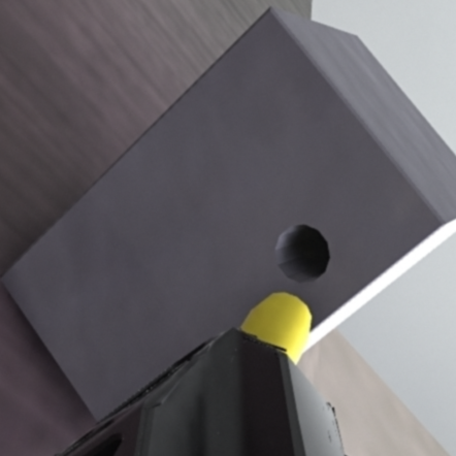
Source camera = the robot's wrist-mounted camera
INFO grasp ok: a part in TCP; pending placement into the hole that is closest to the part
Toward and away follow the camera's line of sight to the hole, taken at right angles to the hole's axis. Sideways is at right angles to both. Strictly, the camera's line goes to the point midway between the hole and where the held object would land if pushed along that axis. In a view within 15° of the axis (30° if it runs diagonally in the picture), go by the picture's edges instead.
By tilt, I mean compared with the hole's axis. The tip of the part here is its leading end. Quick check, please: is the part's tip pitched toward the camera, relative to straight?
Yes
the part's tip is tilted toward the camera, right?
yes
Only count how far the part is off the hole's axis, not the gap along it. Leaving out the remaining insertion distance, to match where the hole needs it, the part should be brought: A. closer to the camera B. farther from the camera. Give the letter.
B
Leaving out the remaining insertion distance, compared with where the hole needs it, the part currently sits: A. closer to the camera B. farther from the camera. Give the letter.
A
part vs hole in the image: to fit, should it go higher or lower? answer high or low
high
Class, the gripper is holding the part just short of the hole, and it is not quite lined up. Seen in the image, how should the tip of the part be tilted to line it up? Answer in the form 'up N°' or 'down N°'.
down 25°
